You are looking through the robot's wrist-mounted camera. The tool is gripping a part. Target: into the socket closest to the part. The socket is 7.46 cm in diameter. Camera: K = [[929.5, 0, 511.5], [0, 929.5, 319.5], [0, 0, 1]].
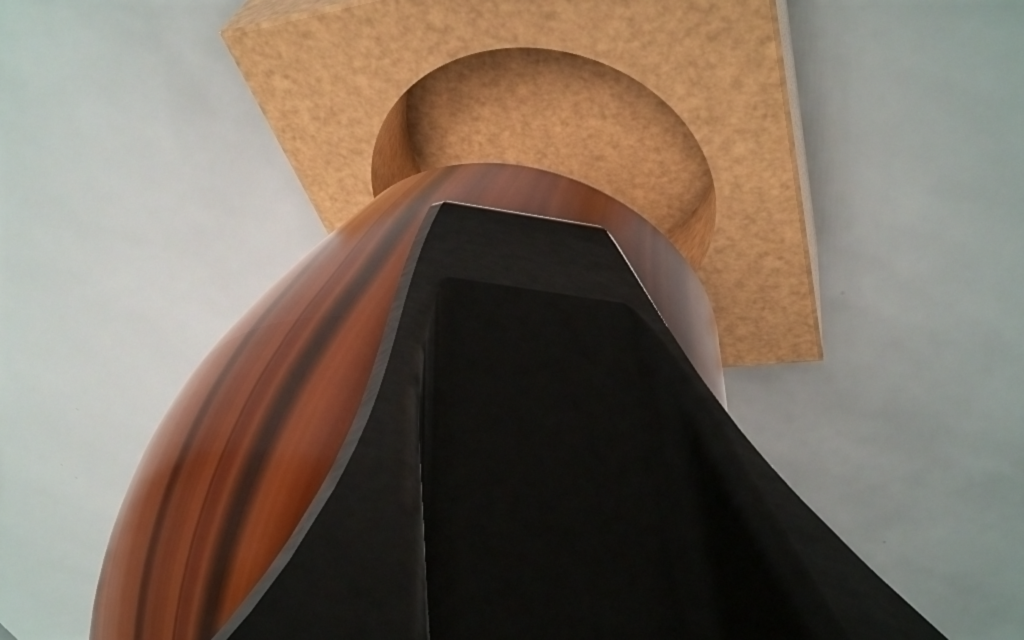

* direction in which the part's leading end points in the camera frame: [0.27, -0.65, 0.71]
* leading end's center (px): [522, 325]
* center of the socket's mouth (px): [538, 208]
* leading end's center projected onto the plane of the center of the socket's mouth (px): [569, 153]
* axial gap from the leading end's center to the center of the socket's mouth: 51 mm
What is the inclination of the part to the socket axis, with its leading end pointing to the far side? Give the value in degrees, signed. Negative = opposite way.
1
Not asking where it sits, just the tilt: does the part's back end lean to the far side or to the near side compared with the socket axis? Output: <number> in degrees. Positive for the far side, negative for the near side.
-1
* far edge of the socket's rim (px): [506, 325]
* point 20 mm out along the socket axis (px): [521, 268]
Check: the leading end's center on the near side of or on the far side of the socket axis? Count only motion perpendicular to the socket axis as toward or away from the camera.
near side
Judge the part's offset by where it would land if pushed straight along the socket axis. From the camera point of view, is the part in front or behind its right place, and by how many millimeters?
In front, 16 mm
